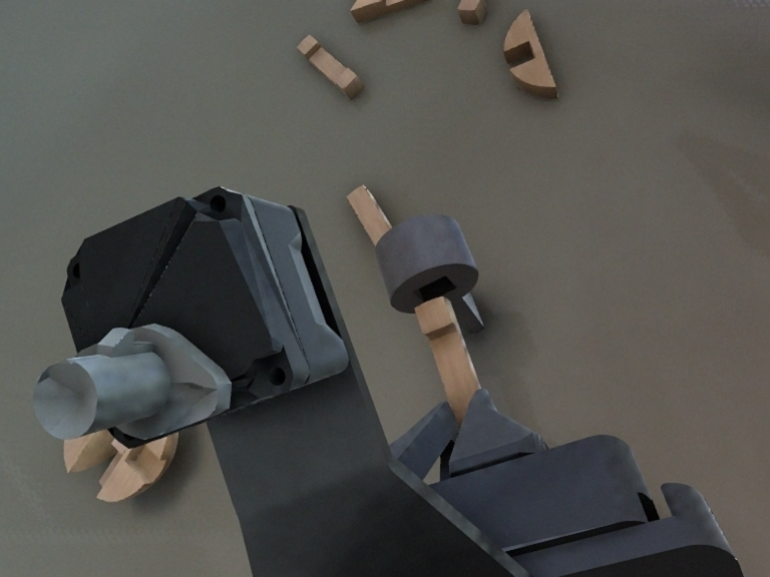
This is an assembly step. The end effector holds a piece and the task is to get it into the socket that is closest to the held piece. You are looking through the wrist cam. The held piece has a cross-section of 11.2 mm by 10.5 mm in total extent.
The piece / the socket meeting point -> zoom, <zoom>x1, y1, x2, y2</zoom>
<zoom>310, 240, 510, 440</zoom>
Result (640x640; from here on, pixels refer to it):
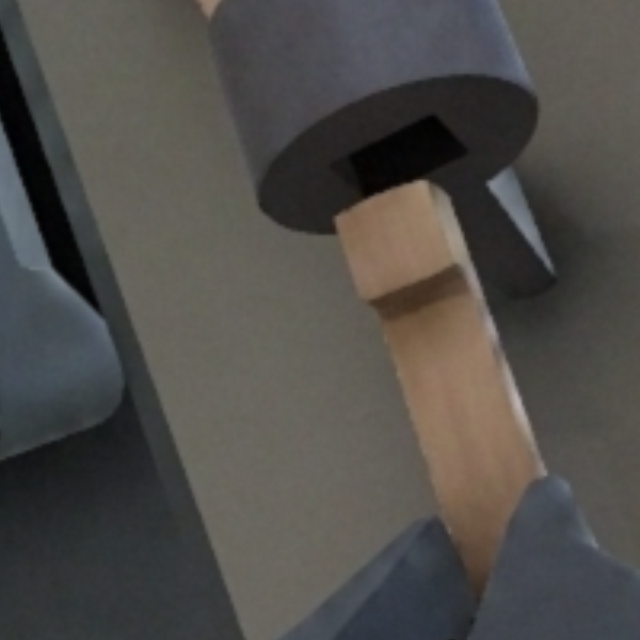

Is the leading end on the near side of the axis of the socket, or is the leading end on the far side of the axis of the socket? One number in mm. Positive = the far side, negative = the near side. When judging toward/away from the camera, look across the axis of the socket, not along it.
-4

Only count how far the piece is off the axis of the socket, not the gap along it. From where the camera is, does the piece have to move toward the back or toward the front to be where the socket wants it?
back

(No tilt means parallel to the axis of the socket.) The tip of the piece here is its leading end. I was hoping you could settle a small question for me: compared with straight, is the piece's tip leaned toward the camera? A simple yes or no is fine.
Yes

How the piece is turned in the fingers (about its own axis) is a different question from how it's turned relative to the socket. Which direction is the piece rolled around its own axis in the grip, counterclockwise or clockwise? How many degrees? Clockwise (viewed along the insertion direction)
0°
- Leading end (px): x=388, y=197
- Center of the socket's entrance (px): x=399, y=159
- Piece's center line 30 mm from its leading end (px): x=475, y=451
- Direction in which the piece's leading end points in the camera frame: [-0.28, -0.89, 0.36]
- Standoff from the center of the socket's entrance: 6 mm
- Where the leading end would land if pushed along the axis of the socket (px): x=372, y=152
